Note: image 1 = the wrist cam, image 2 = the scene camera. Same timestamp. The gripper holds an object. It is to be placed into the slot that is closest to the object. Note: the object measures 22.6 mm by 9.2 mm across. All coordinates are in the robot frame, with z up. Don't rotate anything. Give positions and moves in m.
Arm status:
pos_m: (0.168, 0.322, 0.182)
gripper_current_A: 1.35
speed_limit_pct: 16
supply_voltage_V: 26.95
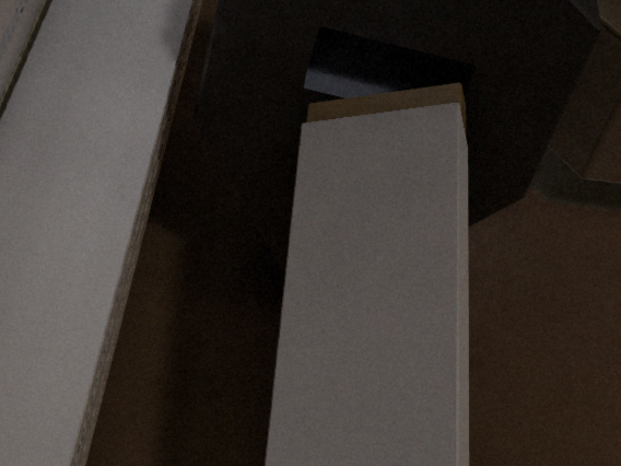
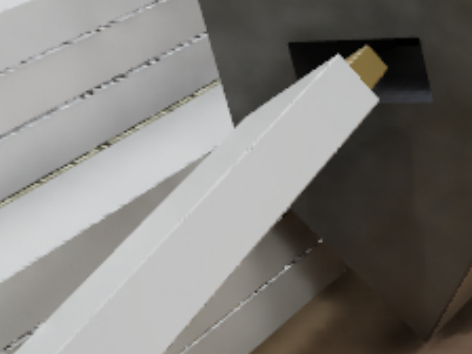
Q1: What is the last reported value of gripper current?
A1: 1.35 A
